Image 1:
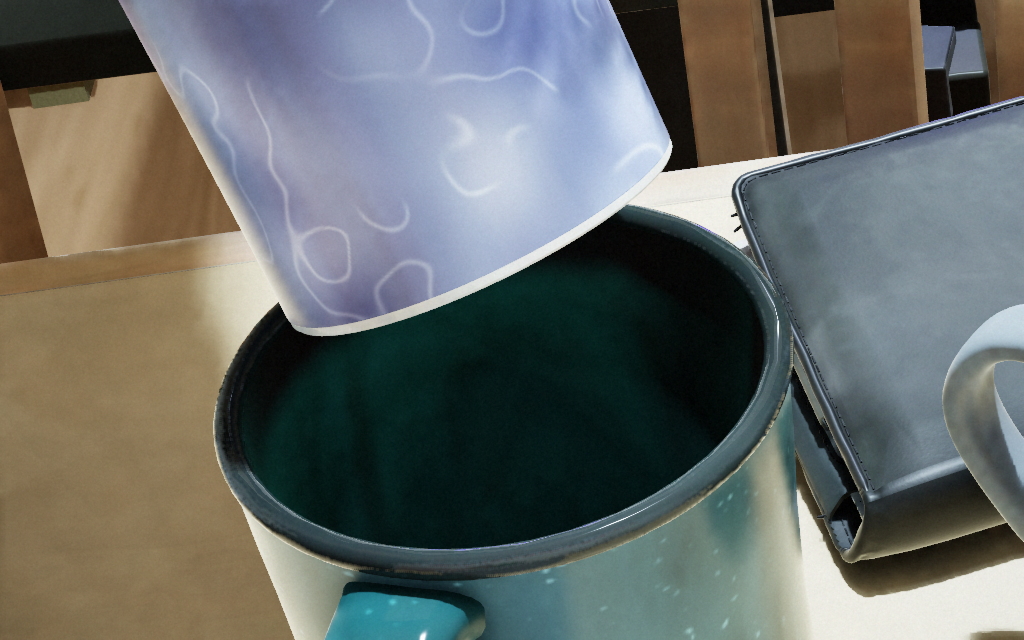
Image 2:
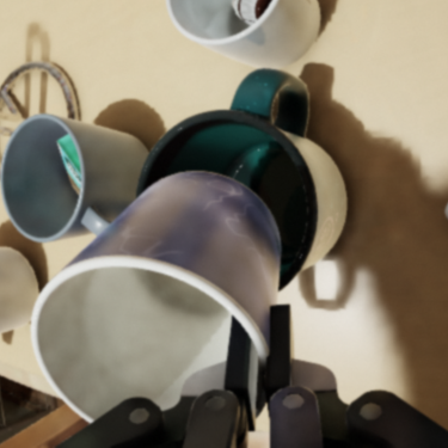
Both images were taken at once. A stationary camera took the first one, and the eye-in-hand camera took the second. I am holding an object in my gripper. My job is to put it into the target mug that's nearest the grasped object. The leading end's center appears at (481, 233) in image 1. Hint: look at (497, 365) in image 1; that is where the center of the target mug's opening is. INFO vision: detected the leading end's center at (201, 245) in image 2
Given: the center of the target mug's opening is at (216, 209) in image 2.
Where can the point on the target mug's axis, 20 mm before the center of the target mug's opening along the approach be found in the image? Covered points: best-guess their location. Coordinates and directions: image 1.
(476, 275)
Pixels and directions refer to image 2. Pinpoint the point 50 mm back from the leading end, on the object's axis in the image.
(176, 299)
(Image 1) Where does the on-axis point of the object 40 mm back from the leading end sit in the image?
(383, 32)
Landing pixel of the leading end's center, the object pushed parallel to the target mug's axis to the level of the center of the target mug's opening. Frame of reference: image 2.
(218, 241)
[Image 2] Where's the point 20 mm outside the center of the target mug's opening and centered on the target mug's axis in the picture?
(196, 211)
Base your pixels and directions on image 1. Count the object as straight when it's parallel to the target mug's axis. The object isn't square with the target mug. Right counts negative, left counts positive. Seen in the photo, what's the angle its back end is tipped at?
13.0°
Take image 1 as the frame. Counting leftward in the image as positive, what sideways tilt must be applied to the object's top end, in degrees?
-13.0°
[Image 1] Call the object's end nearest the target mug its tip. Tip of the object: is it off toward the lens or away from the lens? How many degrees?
Toward the lens, 20.8°
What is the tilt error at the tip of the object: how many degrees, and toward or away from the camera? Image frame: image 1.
20.8° toward the camera
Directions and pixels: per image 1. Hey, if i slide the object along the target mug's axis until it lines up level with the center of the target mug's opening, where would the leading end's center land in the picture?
(498, 309)
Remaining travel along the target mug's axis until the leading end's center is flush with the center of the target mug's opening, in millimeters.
17.3 mm
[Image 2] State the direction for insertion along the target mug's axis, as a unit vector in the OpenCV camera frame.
[0.47, 0.14, 0.87]
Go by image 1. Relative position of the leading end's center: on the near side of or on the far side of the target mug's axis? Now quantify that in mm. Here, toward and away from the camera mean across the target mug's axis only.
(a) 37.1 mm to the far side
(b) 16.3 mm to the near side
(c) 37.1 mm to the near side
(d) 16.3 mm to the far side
d
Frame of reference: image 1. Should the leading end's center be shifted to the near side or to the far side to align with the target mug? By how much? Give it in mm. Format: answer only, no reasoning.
Near side, 16.3 mm
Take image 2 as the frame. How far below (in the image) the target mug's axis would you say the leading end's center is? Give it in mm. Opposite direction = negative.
16.3
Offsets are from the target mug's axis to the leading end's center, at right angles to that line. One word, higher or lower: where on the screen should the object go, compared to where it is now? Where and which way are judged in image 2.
higher
